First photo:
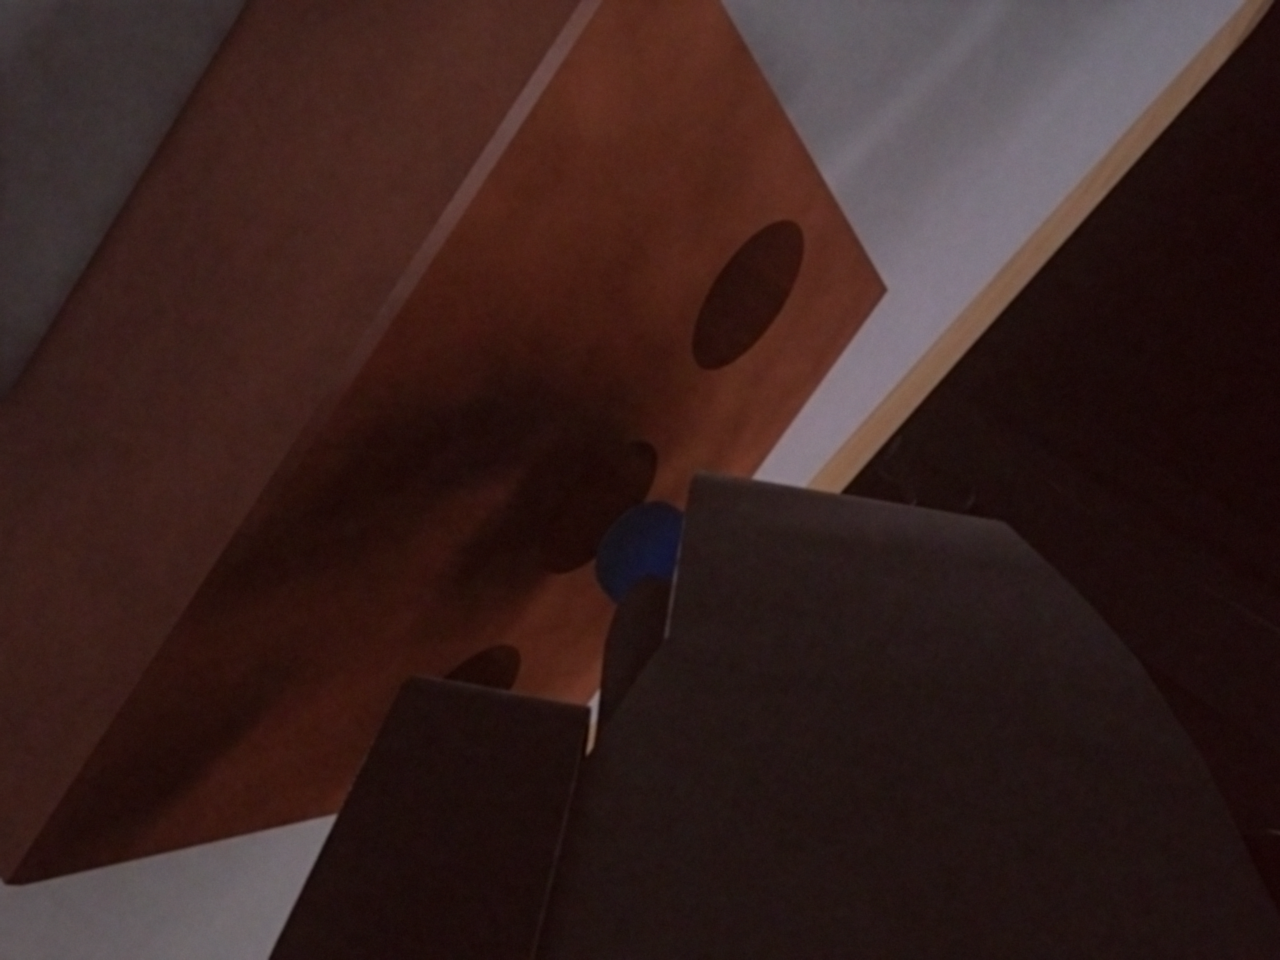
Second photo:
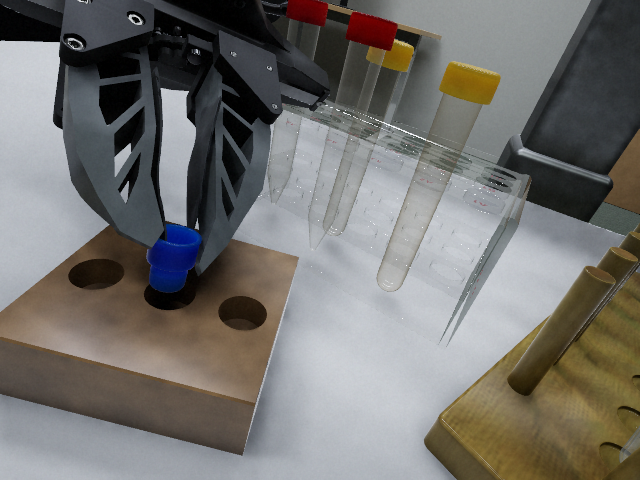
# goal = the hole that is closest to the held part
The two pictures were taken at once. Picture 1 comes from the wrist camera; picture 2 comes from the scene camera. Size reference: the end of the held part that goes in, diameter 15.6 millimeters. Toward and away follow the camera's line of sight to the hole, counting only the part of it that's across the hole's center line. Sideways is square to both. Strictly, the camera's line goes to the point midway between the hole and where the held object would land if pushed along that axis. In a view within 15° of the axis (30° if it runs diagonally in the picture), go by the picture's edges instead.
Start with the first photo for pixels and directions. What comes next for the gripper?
Tilt the held part's rear end 11 degrees to the far side, pivoting on its leading end. Move the held part 0.7 mm toward the top of the picture and 1.6 mm to the near side. Then push it straight in.

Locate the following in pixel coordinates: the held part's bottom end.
(632, 543)

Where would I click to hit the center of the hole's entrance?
(600, 508)

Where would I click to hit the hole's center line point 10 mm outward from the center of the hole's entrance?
(669, 566)

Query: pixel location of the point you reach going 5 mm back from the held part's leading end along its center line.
(664, 569)

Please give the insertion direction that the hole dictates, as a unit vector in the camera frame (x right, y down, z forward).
[-0.71, -0.57, 0.41]

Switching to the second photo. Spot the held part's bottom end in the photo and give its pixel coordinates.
(166, 284)

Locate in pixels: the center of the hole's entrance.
(170, 293)

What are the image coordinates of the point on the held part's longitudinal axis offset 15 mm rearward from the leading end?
(173, 246)

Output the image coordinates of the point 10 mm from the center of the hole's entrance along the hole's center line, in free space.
(171, 271)

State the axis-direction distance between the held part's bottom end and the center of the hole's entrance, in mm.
4.6 mm

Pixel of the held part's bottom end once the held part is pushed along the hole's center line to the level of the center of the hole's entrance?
(166, 294)

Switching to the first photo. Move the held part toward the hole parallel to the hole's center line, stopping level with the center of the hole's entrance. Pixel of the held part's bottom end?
(601, 517)
